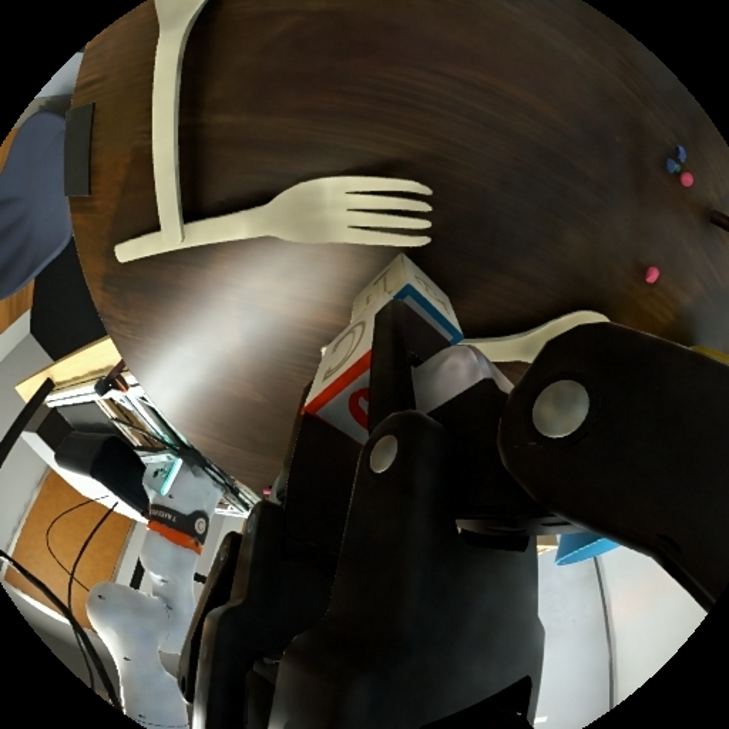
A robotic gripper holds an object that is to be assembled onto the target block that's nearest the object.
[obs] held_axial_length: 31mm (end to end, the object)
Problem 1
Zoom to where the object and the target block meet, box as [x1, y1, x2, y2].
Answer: [230, 250, 470, 490]
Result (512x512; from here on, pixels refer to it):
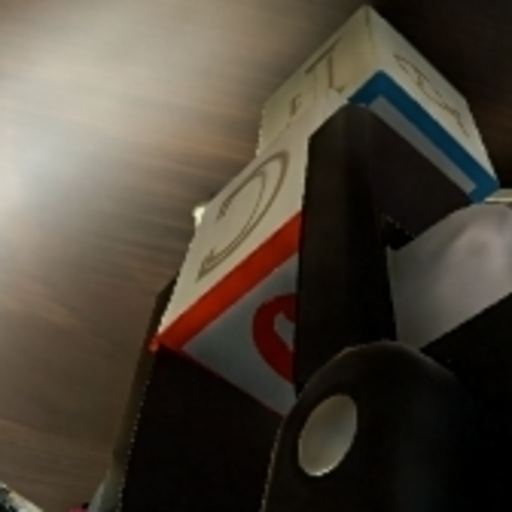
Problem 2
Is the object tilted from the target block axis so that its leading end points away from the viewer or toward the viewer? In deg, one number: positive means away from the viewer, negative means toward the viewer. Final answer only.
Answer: 4
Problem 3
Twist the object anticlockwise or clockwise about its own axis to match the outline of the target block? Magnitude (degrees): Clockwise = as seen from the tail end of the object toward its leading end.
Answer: 0°
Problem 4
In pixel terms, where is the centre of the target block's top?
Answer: (377, 191)
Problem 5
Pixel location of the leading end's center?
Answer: (336, 211)
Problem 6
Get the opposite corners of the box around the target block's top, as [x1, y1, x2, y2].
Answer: [246, 69, 506, 286]
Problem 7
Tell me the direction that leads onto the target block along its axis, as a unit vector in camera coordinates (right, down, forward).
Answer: [0.07, -0.65, 0.76]
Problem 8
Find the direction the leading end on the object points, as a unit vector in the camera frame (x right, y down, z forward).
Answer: [0.13, -0.59, 0.80]
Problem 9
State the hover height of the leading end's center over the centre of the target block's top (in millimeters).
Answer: 3.4
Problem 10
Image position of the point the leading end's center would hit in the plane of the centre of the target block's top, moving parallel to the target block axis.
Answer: (336, 198)
